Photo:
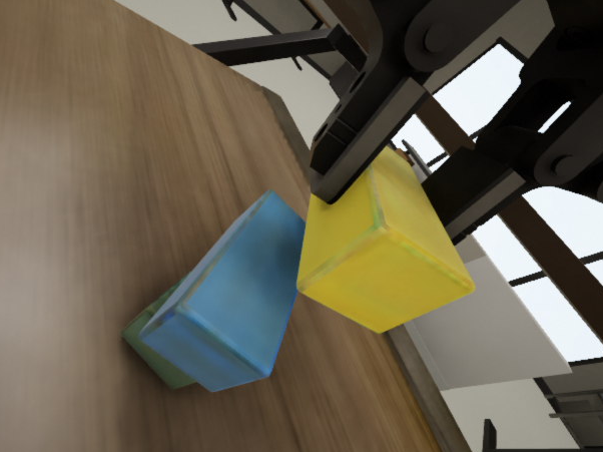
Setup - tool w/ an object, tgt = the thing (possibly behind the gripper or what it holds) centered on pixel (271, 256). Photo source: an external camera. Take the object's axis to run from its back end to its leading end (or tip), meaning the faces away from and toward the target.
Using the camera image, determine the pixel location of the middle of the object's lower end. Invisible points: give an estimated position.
(338, 235)
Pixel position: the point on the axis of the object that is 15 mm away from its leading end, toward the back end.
(367, 210)
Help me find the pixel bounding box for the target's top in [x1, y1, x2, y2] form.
[177, 186, 317, 380]
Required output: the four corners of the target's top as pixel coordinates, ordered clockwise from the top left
(270, 186), (317, 232), (274, 380), (177, 305)
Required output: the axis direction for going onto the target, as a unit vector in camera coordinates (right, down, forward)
[-0.66, 0.54, 0.52]
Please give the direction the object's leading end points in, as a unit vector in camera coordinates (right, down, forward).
[-0.55, 0.63, 0.54]
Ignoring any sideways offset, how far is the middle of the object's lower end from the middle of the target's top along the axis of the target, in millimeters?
15.1 mm
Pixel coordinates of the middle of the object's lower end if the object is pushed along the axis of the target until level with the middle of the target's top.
(309, 252)
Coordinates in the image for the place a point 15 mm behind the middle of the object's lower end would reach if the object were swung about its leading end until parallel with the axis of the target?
(372, 214)
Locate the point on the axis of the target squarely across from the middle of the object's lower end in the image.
(302, 235)
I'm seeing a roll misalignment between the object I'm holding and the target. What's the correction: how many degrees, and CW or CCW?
9° CW
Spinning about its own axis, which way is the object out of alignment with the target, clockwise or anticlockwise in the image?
It's out anticlockwise.
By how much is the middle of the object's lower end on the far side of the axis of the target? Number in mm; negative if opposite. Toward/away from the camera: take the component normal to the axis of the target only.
19.9
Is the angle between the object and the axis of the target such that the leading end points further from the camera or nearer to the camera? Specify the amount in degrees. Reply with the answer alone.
4 degrees further
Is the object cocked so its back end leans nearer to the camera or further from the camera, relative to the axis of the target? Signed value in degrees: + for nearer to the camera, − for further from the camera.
4
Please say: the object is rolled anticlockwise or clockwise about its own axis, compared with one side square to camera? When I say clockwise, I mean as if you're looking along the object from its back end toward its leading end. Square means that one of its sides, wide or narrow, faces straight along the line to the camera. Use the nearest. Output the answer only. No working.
anticlockwise
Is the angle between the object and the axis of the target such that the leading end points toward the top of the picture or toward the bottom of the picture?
down
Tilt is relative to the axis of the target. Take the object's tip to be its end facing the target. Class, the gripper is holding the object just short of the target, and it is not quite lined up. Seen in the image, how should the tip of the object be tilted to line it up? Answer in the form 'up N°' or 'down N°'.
up 7°
